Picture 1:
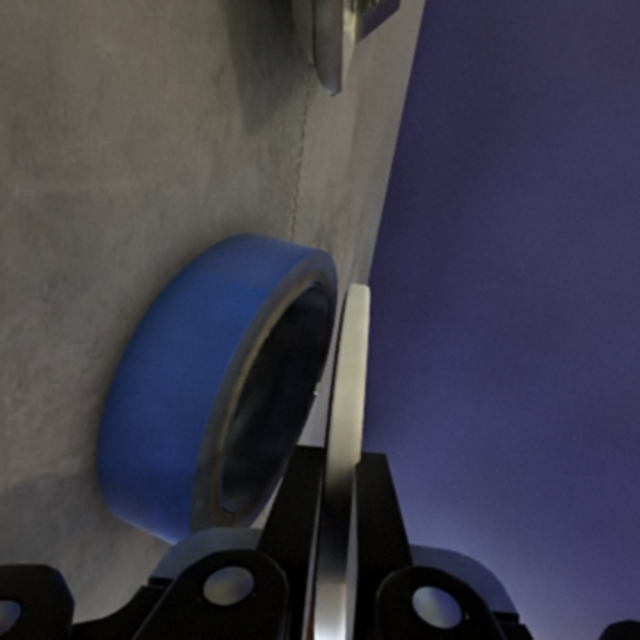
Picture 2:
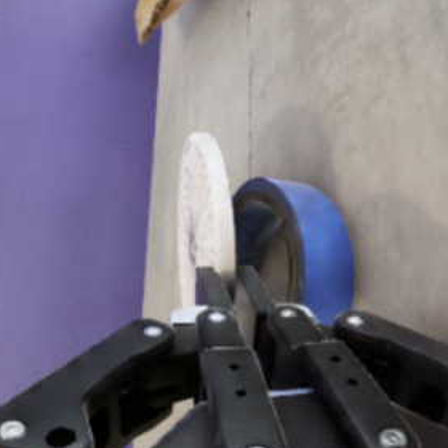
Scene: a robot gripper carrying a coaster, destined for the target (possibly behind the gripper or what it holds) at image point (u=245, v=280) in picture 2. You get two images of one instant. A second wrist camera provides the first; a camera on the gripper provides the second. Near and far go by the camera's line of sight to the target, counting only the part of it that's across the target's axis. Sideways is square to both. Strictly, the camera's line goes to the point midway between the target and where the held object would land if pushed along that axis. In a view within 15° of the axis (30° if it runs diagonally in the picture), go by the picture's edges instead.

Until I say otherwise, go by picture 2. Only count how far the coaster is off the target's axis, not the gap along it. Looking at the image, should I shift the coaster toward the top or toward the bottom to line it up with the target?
Shift it toward the bottom of the image.
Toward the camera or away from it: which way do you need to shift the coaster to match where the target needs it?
Toward
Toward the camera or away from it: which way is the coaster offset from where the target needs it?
Away
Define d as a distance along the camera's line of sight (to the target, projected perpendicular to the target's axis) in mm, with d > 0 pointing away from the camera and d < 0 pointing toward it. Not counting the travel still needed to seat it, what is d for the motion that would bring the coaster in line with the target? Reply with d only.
-4.3
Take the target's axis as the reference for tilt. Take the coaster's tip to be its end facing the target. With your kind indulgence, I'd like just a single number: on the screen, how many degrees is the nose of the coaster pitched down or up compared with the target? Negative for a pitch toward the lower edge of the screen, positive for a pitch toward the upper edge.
+8°
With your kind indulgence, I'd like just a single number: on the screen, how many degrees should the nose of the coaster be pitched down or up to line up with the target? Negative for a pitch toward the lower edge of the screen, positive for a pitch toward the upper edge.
-8°
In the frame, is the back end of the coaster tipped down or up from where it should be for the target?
down
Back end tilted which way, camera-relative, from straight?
Away from the camera.
